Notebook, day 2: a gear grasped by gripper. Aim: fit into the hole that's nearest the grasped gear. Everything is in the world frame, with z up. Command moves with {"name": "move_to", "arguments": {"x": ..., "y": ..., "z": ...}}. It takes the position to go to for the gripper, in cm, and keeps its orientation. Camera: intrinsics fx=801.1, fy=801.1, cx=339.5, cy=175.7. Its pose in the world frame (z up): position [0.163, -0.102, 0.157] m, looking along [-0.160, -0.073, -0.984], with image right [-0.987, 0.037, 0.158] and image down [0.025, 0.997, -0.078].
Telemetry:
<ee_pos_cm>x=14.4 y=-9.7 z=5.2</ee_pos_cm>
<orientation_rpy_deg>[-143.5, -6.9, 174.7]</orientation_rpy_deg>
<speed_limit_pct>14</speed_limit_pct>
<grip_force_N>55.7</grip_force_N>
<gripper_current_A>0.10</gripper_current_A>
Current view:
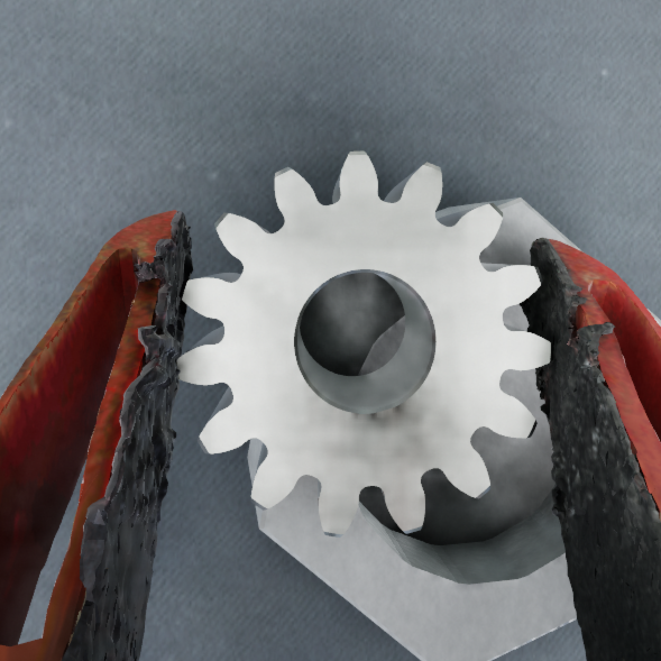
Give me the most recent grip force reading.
55.7 N
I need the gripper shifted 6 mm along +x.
{"name": "move_to", "arguments": {"x": 15.0, "y": -9.7, "z": 5.2}}
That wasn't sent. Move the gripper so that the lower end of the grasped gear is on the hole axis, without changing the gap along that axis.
{"name": "move_to", "arguments": {"x": 12.4, "y": -7.9, "z": 5.2}}
